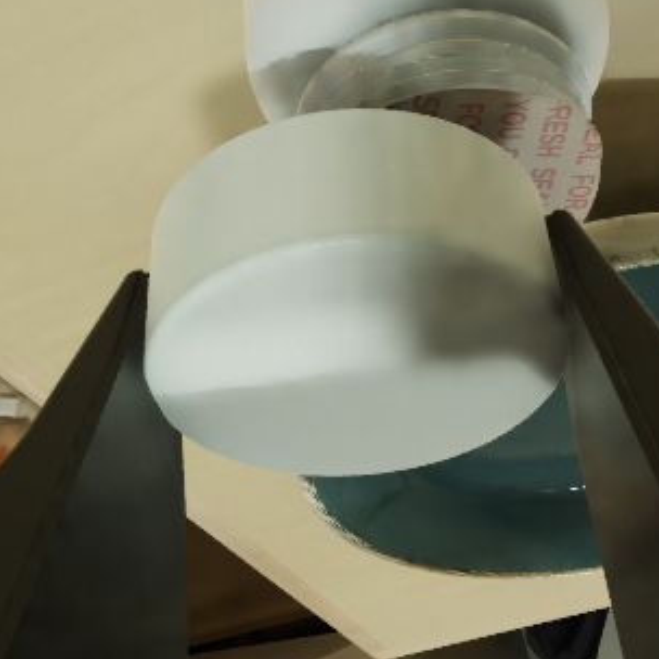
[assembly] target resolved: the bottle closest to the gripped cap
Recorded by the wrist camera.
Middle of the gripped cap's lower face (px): (352, 248)
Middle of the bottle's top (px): (459, 199)
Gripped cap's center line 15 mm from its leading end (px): (360, 359)
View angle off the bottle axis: 51 deg
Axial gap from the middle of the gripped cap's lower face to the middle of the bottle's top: 9.4 mm
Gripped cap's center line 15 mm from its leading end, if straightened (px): (363, 361)
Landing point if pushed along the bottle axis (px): (345, 186)
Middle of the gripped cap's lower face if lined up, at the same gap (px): (471, 260)

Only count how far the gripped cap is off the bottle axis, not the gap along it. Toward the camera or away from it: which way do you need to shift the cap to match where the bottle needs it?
Away

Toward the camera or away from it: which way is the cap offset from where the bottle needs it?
Toward

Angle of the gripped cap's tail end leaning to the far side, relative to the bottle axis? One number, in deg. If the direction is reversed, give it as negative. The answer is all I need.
-2
